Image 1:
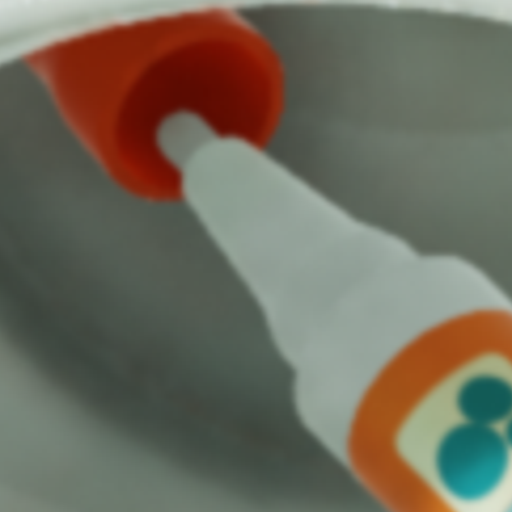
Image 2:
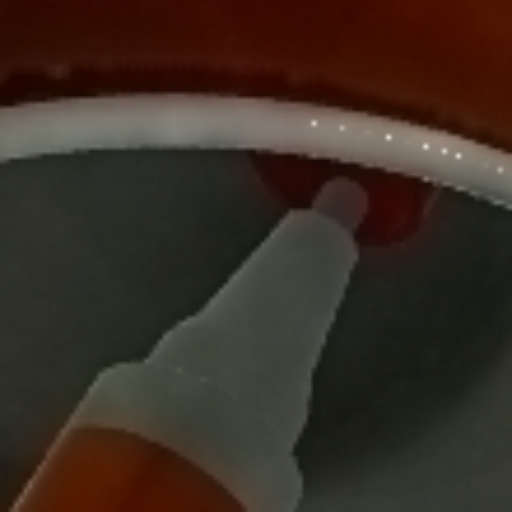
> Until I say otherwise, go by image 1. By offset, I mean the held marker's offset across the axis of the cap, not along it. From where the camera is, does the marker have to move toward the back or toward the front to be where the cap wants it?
back
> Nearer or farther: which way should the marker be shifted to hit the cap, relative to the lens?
Farther
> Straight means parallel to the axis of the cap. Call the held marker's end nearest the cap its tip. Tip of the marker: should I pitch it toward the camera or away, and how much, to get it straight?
Toward, 2°
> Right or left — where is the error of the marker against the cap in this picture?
Left
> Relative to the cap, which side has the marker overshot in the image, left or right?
Left
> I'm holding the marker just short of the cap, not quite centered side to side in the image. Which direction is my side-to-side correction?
Rightward.
